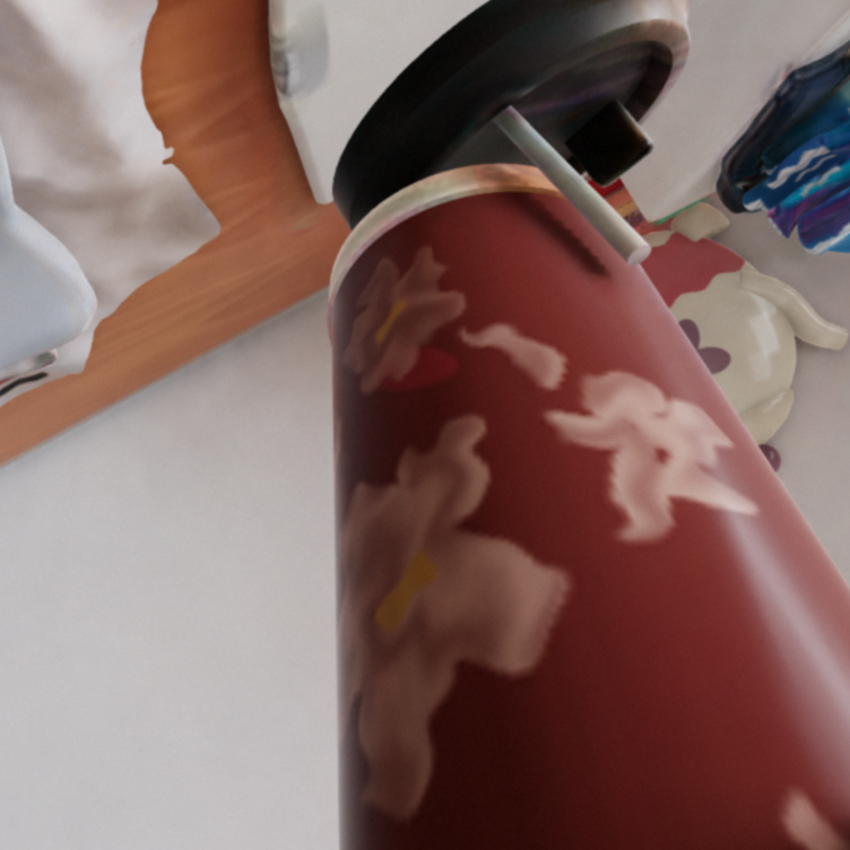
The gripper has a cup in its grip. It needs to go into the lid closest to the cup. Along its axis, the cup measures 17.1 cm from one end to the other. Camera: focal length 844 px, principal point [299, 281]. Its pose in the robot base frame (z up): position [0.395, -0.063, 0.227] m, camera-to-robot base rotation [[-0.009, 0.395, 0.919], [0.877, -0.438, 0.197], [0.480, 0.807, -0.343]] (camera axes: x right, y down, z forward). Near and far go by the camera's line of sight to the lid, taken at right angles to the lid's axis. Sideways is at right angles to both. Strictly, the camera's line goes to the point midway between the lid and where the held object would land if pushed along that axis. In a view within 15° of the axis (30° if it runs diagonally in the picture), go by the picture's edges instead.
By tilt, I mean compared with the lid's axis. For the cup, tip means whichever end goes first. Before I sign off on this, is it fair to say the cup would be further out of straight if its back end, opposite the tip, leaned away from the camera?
No
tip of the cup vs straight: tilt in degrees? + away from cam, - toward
+34°
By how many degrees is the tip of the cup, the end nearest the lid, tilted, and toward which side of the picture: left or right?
10° to the right
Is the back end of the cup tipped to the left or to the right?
left
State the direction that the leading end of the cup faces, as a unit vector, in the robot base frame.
[0.42, 0.40, -0.81]
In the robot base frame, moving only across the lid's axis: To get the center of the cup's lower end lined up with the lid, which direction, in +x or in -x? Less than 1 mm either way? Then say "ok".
-x
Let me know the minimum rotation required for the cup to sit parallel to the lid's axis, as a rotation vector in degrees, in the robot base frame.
[-24, 26, 0]
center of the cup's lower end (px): [472, 282]
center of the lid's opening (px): [536, 156]
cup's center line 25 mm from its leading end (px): [497, 365]
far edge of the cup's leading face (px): [521, 365]
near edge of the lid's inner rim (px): [513, 103]
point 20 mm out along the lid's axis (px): [588, 224]
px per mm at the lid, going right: 4.5
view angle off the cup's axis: 44°
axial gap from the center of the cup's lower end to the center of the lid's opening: 18.5 mm
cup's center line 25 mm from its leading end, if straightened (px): [537, 377]
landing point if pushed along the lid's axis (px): [428, 217]
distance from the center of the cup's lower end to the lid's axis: 29.4 mm
